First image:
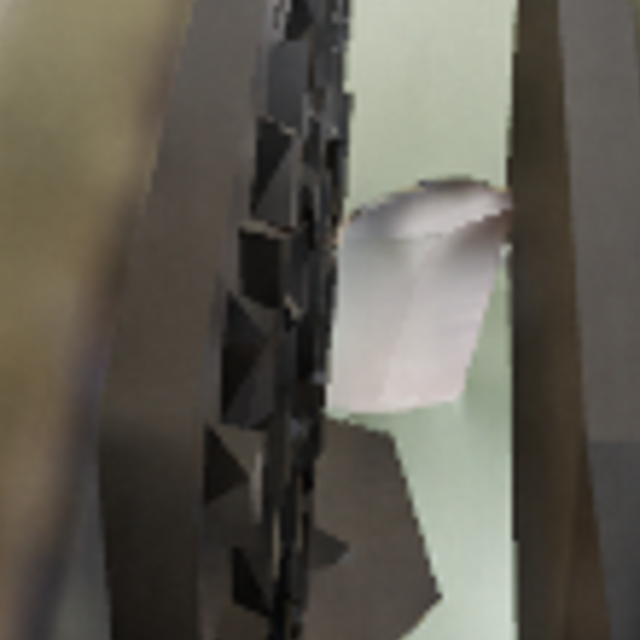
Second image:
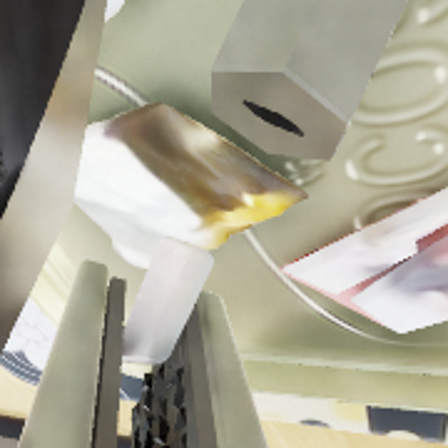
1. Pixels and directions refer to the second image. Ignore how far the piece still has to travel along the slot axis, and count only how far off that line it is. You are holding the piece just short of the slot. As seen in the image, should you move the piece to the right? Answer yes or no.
Yes
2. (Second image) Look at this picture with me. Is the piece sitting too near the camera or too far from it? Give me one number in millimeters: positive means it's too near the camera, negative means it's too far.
-3 mm
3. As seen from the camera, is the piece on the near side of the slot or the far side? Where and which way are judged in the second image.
far
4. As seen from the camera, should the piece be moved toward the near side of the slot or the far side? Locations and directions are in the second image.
near
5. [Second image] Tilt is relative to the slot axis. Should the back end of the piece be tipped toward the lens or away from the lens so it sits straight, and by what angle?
Toward the lens, 13.8°
